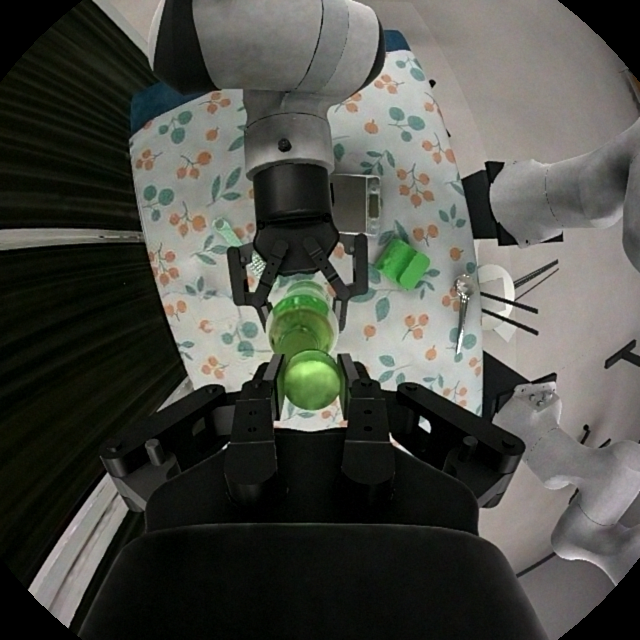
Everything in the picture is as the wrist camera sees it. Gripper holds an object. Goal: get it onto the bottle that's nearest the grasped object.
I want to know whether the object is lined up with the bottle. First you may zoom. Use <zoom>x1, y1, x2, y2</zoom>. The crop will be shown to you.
<zoom>250, 310, 380, 440</zoom>
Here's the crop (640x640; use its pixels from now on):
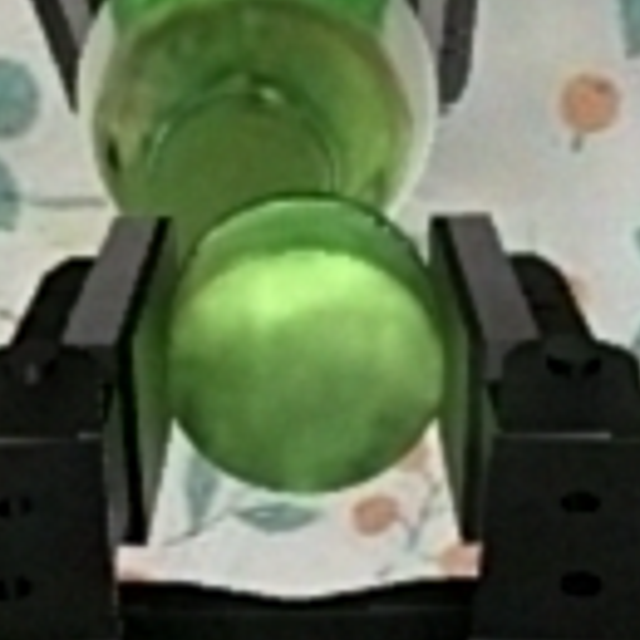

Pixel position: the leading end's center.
(304, 312)

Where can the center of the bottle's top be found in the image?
(237, 223)

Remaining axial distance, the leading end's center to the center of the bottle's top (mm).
28 mm

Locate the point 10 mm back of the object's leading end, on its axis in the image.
(304, 351)

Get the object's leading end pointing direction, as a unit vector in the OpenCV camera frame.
[-0.03, -0.24, 0.97]

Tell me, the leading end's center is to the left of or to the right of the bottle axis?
Right

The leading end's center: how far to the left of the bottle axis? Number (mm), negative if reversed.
-9

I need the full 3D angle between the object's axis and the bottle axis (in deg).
1°
